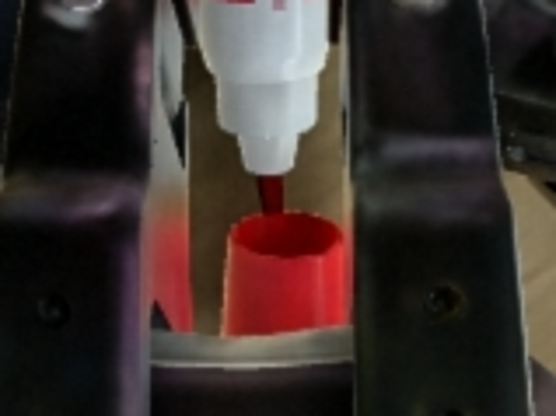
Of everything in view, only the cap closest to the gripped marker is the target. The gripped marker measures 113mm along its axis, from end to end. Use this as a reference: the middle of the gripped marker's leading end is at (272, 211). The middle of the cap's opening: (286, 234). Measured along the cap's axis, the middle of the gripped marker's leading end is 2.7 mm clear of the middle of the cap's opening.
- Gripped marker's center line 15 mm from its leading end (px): (268, 108)
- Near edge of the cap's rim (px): (287, 258)
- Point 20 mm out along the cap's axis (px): (284, 95)
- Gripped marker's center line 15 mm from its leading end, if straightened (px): (270, 107)

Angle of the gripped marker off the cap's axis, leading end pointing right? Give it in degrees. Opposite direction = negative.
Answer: 1.0

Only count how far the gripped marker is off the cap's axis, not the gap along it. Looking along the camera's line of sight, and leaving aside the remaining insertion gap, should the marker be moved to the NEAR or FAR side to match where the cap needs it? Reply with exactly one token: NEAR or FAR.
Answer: NEAR

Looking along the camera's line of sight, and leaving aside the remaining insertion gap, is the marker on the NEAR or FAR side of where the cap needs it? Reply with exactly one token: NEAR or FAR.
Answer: FAR

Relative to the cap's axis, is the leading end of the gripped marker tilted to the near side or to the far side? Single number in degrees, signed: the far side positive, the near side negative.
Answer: 1.1
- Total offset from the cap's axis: 2.7 mm
